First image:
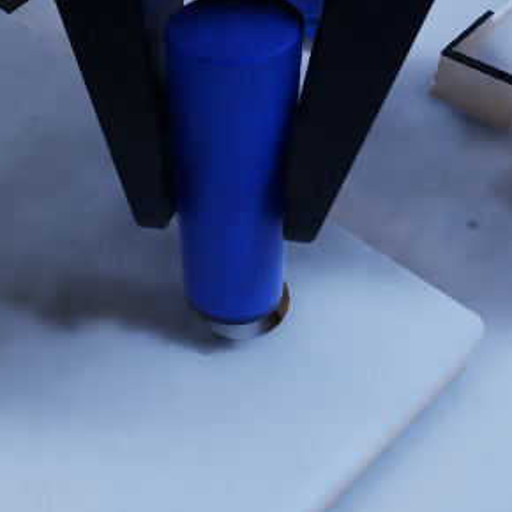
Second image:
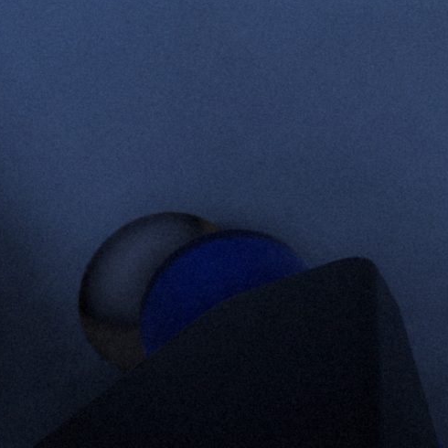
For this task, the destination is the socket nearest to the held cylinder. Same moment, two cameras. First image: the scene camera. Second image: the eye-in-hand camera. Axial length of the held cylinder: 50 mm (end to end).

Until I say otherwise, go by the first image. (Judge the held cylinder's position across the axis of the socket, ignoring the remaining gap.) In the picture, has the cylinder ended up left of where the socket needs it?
Yes

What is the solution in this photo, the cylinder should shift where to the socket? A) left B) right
B

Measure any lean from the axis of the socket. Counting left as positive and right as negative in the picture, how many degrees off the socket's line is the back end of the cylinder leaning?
-1.5°

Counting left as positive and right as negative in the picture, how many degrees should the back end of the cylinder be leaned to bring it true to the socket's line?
1.5°

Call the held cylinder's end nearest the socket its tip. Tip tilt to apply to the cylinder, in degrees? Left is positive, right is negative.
-1.5°

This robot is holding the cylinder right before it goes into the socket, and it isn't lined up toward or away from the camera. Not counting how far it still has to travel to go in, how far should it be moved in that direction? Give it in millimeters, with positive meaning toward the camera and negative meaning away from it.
-3.4 mm

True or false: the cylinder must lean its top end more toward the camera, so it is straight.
True
